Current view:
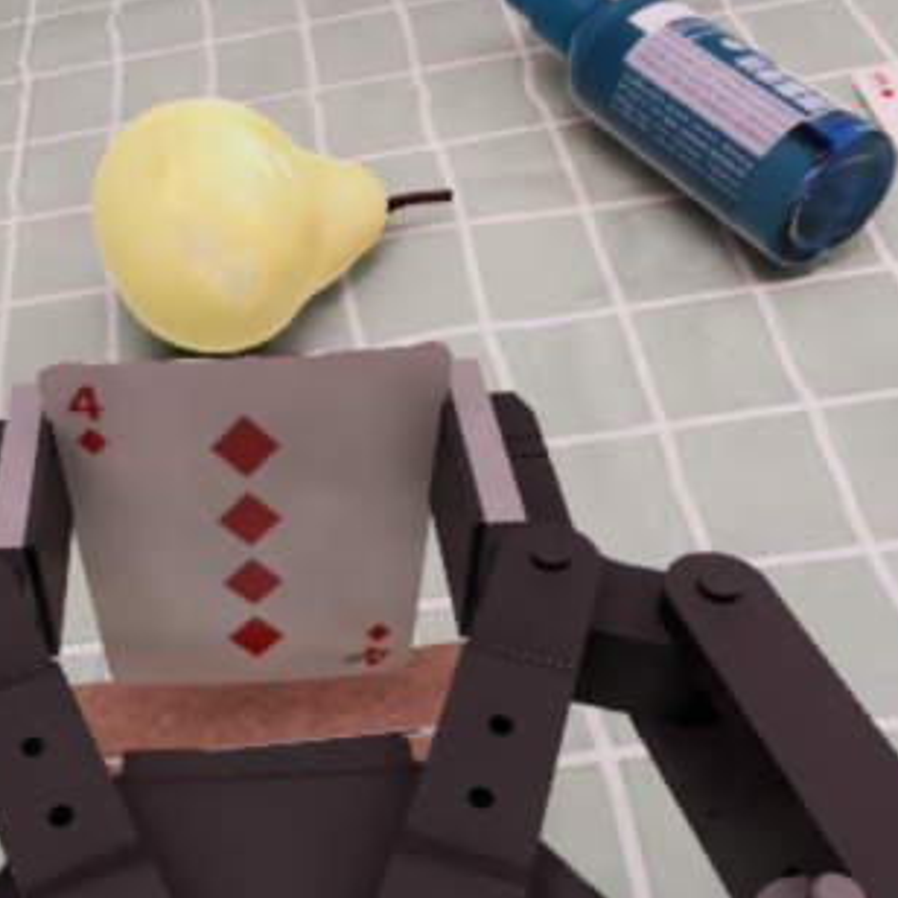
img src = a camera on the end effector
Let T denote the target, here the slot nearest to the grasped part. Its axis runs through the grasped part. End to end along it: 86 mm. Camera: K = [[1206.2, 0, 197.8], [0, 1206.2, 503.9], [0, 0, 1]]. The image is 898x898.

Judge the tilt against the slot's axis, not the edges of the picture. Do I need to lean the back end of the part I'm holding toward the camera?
No.
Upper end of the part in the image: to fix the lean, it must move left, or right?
left
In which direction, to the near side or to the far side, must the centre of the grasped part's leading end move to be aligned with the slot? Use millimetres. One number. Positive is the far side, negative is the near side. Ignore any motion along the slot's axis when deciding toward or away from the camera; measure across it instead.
-7.1
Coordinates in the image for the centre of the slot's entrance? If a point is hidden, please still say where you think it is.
(272, 751)
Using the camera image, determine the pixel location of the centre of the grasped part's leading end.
(260, 678)
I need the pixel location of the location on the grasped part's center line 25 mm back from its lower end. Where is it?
(256, 606)
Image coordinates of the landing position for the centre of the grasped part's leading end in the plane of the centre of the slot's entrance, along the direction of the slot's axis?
(271, 718)
